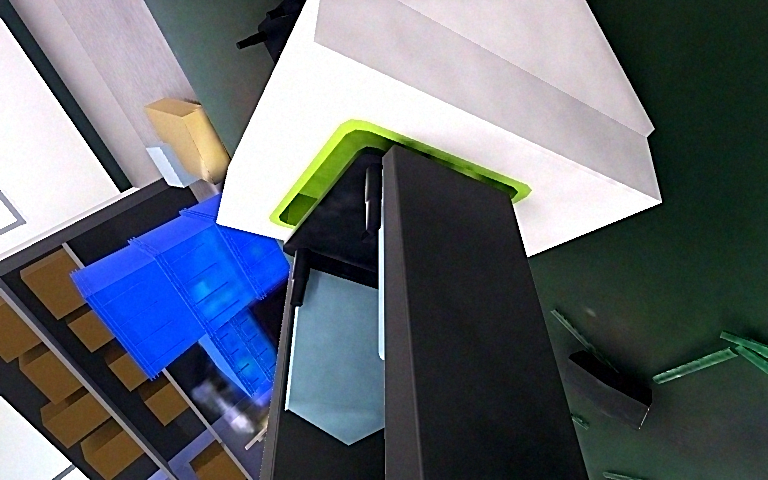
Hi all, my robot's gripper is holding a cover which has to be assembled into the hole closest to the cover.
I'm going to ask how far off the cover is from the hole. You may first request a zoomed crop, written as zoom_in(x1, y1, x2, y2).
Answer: zoom_in(190, 10, 660, 480)
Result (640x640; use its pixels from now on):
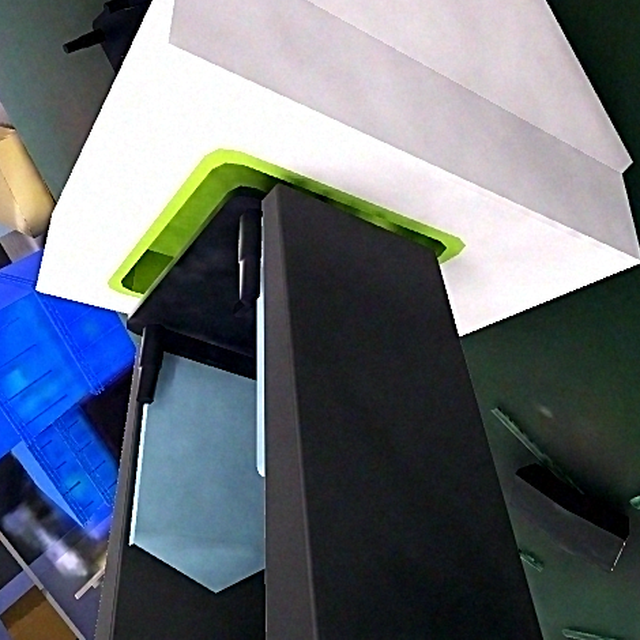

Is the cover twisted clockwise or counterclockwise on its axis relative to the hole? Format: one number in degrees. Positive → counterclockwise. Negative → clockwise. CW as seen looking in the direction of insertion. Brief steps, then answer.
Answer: Across its leading end, its midline runs from [171, 257] to [355, 329]
Matched to the hole, that would run from [169, 260] to [357, 327]
So it's rolled about 2° clockwise
Final answer: -2

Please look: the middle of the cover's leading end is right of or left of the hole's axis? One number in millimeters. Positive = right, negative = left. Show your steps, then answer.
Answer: Leading end at [270, 296], hole at [270, 269]
Gap along the axis ≈ 5.7 mm
Pushed straight in, it lands at [271, 268]
Its miss has a component of 0.7 px right
Scale that way ≈ 5.38 px/mm
Offset = 0.7 / 5.38 = 0.1 mm
Final answer: 0.1

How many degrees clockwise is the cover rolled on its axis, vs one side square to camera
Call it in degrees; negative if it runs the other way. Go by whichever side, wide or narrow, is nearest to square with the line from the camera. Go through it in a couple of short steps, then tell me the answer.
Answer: Across its leading end, its midline runs from [171, 257] to [355, 329]
Square to the camera, that would run from [162, 293] to [378, 299]
So it's rolled about 32° clockwise
Final answer: 32

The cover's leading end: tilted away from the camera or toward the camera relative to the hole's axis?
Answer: Away

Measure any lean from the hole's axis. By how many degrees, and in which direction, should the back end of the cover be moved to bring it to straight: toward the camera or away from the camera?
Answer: 10°, away from the camera

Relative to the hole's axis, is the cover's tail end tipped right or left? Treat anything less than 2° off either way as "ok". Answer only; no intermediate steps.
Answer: ok

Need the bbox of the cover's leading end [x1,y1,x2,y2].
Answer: [123, 176, 438, 373]
